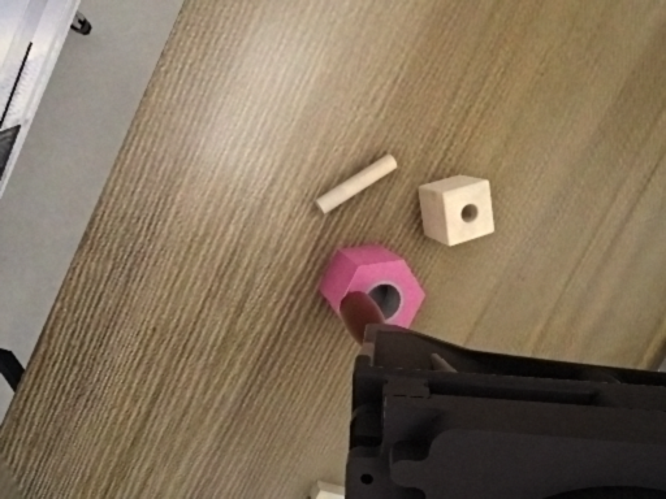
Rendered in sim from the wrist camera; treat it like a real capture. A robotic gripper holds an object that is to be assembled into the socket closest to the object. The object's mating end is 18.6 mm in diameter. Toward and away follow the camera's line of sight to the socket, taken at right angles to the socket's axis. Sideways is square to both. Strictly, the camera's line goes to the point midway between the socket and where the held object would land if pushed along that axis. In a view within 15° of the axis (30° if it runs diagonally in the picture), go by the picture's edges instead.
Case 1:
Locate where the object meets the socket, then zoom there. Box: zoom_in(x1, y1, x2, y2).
zoom_in(260, 250, 410, 400)
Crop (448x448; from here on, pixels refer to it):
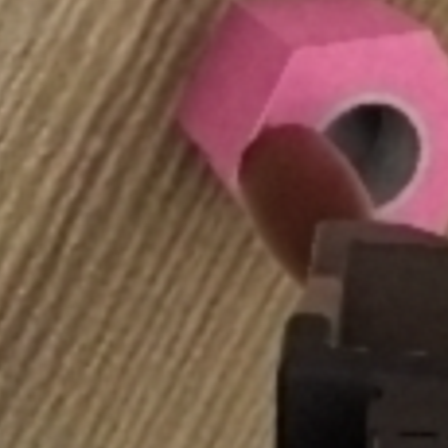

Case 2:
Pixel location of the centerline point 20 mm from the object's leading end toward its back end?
[311, 217]

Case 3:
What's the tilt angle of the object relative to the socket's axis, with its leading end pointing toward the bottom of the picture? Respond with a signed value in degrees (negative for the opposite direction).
-7

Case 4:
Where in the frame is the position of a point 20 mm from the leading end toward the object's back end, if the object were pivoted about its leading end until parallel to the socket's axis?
[332, 215]

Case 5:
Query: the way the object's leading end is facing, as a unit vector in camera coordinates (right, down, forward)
[-0.14, -0.25, 0.96]

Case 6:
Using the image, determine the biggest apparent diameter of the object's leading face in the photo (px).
104 px

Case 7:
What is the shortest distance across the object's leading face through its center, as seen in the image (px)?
94 px

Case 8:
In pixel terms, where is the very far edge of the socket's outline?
[403, 191]

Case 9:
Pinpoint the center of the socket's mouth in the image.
[367, 157]

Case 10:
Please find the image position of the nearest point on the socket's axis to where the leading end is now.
[370, 160]

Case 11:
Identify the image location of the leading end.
[287, 170]

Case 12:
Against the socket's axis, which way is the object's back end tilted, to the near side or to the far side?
near side

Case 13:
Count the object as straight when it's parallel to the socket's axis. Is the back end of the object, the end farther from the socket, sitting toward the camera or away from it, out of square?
Toward the camera

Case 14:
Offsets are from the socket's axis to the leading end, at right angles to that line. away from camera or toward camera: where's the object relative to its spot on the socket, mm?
toward camera, 10.6 mm

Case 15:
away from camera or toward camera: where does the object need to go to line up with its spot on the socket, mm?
away from camera, 10.6 mm

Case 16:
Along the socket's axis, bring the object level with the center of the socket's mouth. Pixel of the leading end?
[284, 166]
